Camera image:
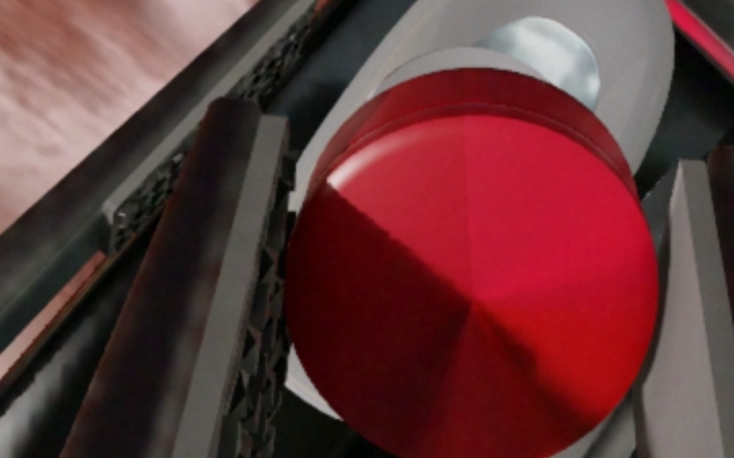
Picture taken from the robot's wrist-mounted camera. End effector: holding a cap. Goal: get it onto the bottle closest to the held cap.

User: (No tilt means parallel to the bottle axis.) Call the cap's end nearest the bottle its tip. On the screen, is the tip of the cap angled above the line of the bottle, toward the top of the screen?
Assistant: Yes
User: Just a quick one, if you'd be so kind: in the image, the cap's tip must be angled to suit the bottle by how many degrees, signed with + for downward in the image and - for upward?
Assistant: +16°
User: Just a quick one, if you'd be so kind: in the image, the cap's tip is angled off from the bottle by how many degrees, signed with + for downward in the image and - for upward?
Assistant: -16°
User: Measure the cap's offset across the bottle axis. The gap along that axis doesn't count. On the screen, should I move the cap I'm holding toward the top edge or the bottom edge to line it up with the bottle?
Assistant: top
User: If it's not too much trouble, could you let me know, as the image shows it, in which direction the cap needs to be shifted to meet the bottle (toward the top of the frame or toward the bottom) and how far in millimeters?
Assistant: Toward the top of the frame, 7 mm
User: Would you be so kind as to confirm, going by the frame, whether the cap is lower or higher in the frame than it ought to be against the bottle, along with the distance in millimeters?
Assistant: Lower, 7 mm
